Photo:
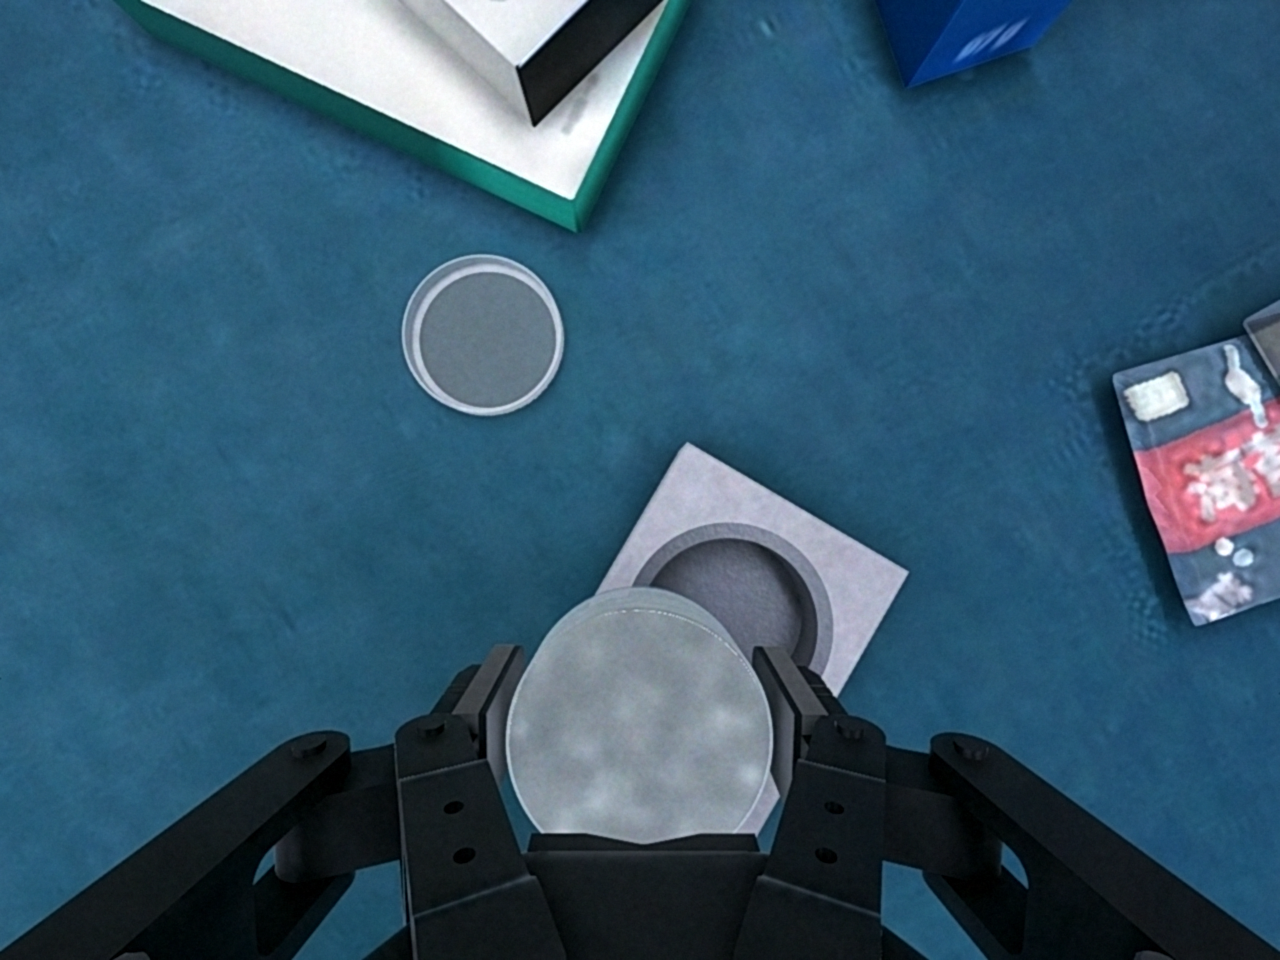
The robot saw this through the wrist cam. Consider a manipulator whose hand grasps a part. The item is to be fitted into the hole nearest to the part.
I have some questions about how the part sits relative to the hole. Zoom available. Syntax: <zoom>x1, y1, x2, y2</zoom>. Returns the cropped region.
<zoom>340, 300, 920, 880</zoom>
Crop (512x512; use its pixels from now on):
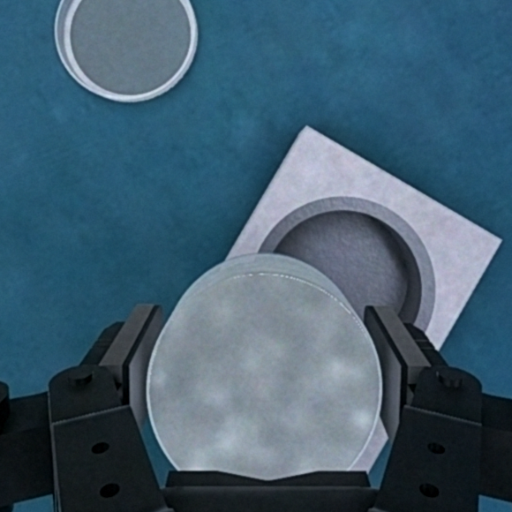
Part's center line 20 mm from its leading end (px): [264, 372]

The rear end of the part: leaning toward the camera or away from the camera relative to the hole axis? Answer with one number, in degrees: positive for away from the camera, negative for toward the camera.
0
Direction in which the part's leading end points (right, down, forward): [-0.02, 0.02, 1.00]
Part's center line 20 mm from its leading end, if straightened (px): [262, 372]
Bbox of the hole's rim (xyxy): [263, 210, 421, 368]
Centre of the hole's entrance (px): [342, 289]

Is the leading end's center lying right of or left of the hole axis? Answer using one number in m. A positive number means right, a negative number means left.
-0.0304

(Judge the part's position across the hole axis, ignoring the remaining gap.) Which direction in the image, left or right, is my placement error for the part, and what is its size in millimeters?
Left, 30.4 mm
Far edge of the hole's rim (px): [364, 365]
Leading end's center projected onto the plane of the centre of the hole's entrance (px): [263, 314]
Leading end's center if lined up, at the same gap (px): [359, 314]
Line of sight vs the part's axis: 19°
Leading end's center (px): [263, 345]

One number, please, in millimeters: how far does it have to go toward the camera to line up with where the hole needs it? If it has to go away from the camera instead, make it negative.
+0.7 mm

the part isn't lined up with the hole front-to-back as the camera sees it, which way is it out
back, away from the camera
